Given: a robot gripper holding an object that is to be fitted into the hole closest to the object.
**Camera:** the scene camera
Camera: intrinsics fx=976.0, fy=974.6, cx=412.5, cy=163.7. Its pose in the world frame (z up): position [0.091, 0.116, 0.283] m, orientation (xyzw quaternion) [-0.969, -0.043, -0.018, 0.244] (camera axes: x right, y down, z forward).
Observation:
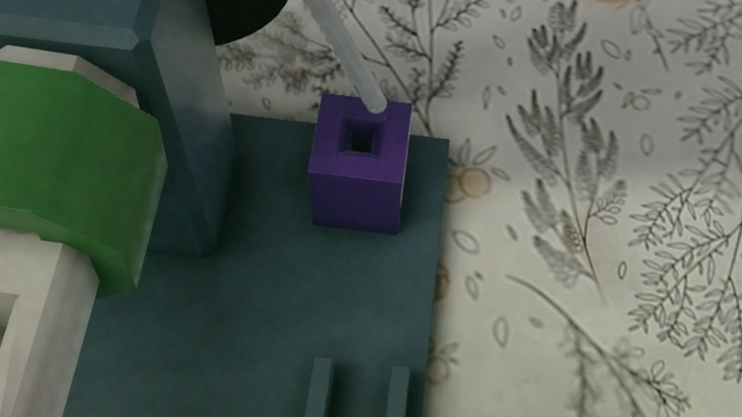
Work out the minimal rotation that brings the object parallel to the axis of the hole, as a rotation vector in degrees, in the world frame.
[-3, 17, 0]
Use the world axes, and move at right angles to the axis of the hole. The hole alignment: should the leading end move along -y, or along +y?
+y
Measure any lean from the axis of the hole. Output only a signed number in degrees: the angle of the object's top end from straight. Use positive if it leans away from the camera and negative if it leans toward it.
-2
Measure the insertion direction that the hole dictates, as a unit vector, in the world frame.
[0.00, 0.00, -1.00]
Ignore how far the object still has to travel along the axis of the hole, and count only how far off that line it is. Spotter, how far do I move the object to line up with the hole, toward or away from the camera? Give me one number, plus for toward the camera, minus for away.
-6 mm
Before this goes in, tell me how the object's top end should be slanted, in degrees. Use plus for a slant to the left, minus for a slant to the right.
-18°
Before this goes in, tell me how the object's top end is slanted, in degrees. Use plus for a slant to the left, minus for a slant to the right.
+18°
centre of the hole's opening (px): (361, 136)
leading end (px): (378, 108)
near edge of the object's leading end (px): (378, 116)
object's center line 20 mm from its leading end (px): (355, 67)
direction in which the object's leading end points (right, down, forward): [0.25, 0.43, 0.87]
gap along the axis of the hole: 25 mm
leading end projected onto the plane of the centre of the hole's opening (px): (376, 155)
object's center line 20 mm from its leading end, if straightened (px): (381, 63)
